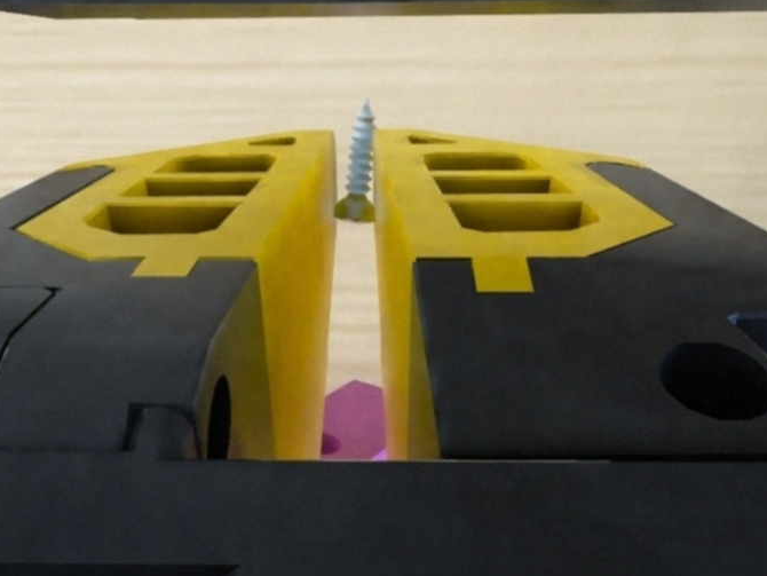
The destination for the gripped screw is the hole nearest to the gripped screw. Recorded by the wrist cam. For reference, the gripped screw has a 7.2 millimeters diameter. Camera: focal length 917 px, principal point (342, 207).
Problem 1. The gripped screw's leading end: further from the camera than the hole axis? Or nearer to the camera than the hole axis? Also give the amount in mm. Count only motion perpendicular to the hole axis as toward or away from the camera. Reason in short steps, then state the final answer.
Leading end at (354, 220), hole at (315, 442)
Gap along the axis ≈ 33.8 mm
Pushed straight in, it lands at (324, 458)
Its miss has a component of 14.7 px nearer to the camera
Scale that way ≈ 3.02 px/mm
Offset = 14.7 / 3.02 = 4.9 mm
Answer: 4.9 mm nearer

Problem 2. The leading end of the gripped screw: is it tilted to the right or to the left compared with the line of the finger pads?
left

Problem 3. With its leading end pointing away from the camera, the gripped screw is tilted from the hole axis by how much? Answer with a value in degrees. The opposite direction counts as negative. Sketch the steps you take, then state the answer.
Leading end at (354, 220)
10 mm back along its center line: (362, 146)
If it were straight, that would be at (363, 146)
The difference has a component of 0.1 px nearer to the camera
At about 0.74 px/mm, that's 0.1 / 0.74 = 0.1 mm
Its back end leans asin(0.1 / 10) = 1° that way, so its leading end points further from the camera
Answer: +1
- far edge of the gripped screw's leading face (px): (354, 215)
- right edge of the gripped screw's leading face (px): (381, 223)
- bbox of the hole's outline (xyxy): [288, 431, 341, 454]
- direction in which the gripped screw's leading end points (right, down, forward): [-0.11, 0.98, 0.17]
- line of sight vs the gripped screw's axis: 79 degrees
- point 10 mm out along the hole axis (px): (323, 376)
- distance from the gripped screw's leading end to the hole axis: 5.1 mm
